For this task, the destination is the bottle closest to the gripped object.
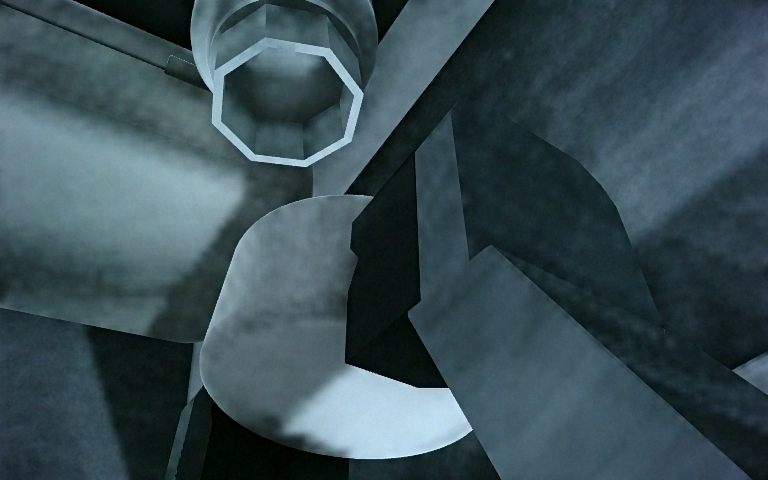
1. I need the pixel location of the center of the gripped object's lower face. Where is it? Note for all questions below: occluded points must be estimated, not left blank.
[359, 288]

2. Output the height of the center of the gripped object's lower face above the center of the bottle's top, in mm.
36.6

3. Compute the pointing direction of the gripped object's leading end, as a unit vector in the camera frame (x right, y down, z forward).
[0.07, -0.72, 0.70]

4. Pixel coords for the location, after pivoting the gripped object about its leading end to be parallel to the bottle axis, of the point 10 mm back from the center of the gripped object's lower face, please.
[368, 363]

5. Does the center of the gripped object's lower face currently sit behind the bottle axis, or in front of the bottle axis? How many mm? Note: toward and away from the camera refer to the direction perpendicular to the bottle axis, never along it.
0.2 mm behind

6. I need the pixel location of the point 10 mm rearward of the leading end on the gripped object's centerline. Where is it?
[349, 362]

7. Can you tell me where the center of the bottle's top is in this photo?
[287, 108]

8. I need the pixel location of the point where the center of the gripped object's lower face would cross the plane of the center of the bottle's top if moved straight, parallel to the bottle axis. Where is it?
[338, 107]

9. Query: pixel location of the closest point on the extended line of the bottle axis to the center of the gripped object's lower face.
[289, 292]

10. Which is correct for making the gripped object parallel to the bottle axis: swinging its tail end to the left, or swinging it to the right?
Right

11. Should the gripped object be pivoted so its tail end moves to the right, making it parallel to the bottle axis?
Yes

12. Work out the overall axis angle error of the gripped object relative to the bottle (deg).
11
